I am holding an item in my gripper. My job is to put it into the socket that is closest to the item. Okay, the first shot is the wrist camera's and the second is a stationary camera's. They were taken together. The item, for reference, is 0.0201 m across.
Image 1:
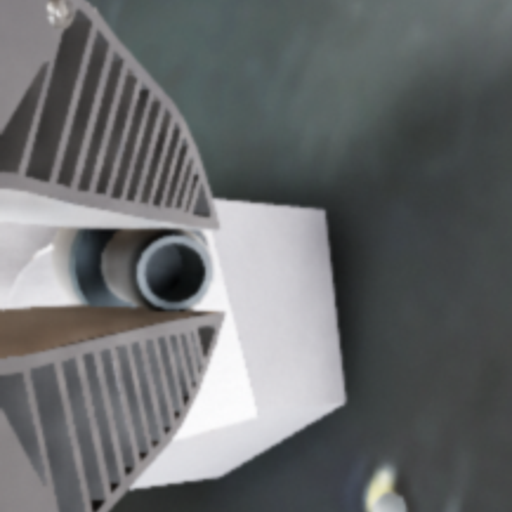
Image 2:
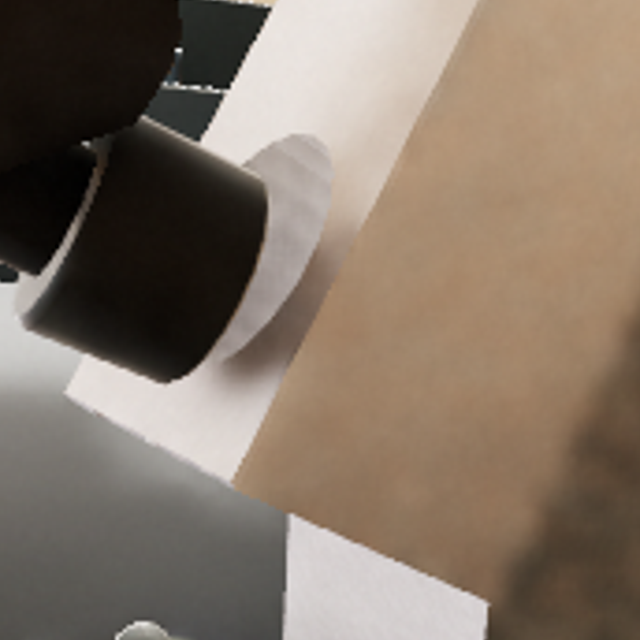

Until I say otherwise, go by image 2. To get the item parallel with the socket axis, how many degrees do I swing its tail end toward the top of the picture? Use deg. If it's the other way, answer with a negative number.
5
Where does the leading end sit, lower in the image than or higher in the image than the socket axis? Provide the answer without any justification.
lower
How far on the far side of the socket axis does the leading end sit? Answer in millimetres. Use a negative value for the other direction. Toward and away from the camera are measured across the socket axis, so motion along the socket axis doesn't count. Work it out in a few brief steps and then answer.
Leading end at [217, 283], socket at [242, 249]
Gap along the axis ≈ 4.2 mm
Pushed straight in, it lands at [255, 304]
Its miss has a component of 39.8 px to the near side
Scale that way ≈ 4.81 px/mm
Offset = 39.8 / 4.81 = 8.3 mm
Answer: -8.3
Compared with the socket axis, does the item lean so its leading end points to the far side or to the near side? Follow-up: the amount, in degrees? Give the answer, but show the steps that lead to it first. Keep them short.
If it were straight, the item would be seen about 65° from end-on
It's seen about 74° from end-on
Its tail end leans 74 - 65 = 9° to the far side, so its leading end points to the near side
Answer: near side, 9°
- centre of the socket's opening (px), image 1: [97, 315]
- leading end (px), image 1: [120, 257]
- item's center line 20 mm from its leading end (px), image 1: [154, 266]
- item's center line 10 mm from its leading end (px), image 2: [109, 234]
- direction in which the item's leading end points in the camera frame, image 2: [0.77, 0.38, 0.52]
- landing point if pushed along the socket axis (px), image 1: [117, 259]
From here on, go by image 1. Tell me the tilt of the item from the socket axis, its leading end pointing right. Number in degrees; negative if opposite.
-6
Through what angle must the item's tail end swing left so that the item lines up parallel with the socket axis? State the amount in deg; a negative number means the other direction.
6
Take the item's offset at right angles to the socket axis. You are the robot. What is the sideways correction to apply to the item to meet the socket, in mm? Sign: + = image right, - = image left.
-2.7 mm
